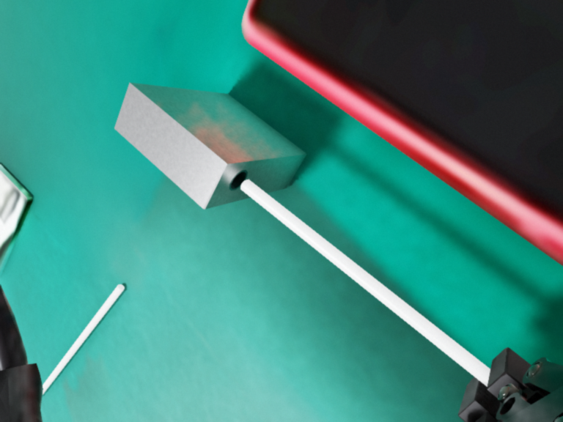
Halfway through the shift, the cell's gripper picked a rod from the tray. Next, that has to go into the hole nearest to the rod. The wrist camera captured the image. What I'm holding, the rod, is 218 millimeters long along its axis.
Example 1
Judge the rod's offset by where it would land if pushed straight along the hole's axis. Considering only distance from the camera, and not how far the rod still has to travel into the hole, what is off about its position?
It is too far from the camera
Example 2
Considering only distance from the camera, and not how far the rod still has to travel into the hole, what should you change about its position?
Move it closer to the camera
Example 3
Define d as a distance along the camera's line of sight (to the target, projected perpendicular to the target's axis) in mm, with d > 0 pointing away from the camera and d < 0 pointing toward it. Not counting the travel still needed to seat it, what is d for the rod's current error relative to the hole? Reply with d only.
2.5
